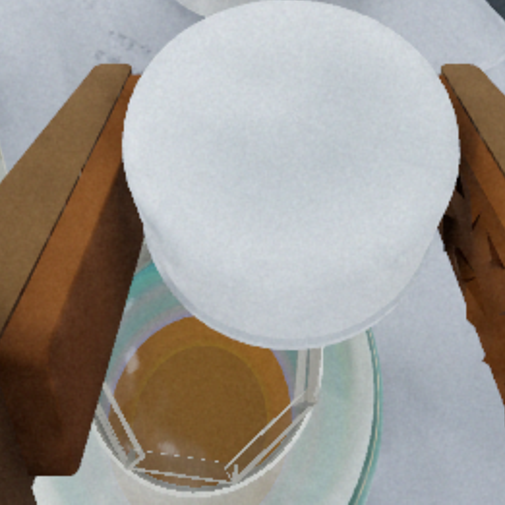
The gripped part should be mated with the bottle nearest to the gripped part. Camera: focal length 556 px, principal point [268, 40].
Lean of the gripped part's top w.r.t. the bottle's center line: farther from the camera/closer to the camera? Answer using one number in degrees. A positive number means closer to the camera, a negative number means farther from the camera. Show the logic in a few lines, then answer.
Bottom at [287, 193]
10 mm back along its center line: [288, 146]
If it were straight, that would be at [301, 154]
The difference has a component of 4.4 px farther from the camera
At about 9.65 px/mm, that's 4.4 / 9.65 = 0.5 mm
Its top leans asin(0.5 / 10) = 3° that way, so its bottom points closer to the camera
Answer: -3
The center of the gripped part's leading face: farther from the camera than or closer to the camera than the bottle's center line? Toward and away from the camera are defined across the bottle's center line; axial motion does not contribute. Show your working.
Bottom at [287, 193], bottle at [204, 328]
Gap along the axis ≈ 4.1 mm
Pushed straight on, it lands at [282, 207]
Its miss has a component of 137.8 px farther from the camera
Scale that way ≈ 9.75 px/mm
Offset = 137.8 / 9.75 = 14.1 mm
Answer: farther
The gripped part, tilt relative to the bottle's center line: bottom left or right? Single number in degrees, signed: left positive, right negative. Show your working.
Bottom at [287, 193]
10 mm back along its center line: [288, 146]
If it were straight, that would be at [301, 154]
The difference has a component of 13.8 px left
At about 10.68 px/mm, that's 13.8 / 10.68 = 1.3 mm
Its top leans asin(1.3 / 10) = 7° that way, so its bottom points right
Answer: -7
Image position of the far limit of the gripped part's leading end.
[314, 83]
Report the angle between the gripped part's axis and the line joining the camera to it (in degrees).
26 degrees
